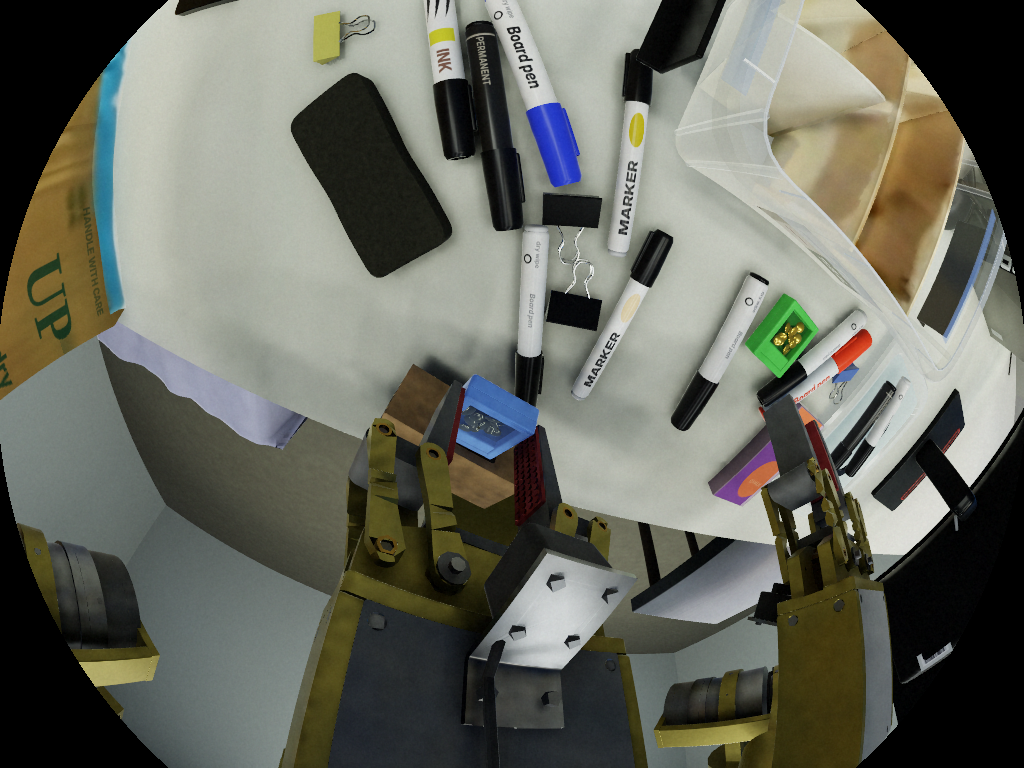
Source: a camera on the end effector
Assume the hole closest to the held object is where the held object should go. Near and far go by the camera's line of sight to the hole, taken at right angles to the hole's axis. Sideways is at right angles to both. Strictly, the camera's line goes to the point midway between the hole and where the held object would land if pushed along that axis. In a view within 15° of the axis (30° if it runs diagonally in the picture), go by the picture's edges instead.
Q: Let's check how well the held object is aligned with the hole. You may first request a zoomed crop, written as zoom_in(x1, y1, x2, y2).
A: zoom_in(400, 340, 550, 490)
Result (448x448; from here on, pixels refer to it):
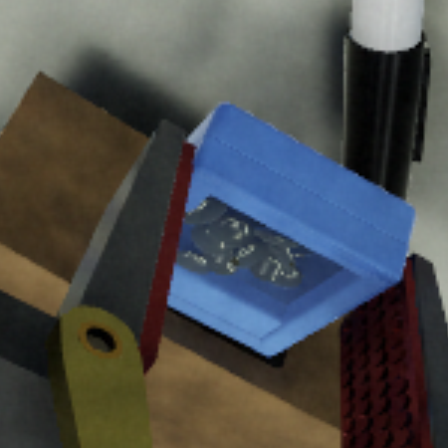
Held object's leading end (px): (196, 284)
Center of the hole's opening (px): (208, 291)
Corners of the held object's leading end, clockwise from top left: (124, 207), (291, 295), (270, 360), (95, 271)
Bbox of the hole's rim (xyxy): [107, 209, 300, 372]
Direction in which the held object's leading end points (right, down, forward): [-0.49, 0.43, 0.76]
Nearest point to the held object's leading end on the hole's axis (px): (213, 286)
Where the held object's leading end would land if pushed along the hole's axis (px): (191, 289)
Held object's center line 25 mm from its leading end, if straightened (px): (253, 233)
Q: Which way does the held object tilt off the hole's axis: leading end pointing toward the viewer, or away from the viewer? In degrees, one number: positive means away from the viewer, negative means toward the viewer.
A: 8
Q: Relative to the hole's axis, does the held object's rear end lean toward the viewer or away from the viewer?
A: Toward
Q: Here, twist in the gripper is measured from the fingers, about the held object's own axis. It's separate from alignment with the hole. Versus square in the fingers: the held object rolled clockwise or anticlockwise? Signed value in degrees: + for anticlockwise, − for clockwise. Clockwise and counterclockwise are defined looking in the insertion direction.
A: -1
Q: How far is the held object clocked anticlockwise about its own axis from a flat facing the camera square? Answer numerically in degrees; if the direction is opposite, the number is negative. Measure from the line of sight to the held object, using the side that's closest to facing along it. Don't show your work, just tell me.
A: 27
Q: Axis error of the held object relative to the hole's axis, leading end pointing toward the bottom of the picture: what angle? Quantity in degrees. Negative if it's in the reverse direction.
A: -1
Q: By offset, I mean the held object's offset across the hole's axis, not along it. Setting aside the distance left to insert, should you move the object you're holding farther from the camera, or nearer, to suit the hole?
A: Farther
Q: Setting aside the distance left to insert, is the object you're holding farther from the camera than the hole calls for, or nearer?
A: Nearer
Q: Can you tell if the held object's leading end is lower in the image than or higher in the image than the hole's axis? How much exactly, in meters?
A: 0.003 m higher
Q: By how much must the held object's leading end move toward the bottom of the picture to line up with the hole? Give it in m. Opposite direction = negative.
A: 0.003
